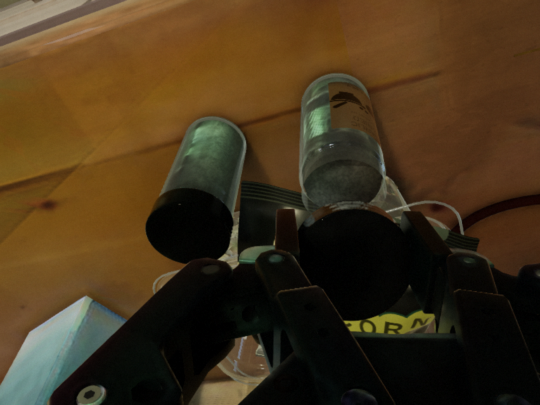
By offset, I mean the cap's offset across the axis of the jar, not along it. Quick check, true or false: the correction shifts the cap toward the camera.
False
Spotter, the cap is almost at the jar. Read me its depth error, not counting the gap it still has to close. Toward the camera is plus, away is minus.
+1.5 mm
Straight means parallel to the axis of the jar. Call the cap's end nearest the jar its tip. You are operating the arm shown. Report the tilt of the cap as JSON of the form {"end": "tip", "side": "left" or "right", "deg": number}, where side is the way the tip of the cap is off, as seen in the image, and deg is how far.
{"end": "tip", "side": "left", "deg": 5.0}
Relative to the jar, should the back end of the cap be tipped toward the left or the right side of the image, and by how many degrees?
Toward the left side, 5.0 degrees
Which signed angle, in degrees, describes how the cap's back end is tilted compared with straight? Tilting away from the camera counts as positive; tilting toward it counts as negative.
-24.2°
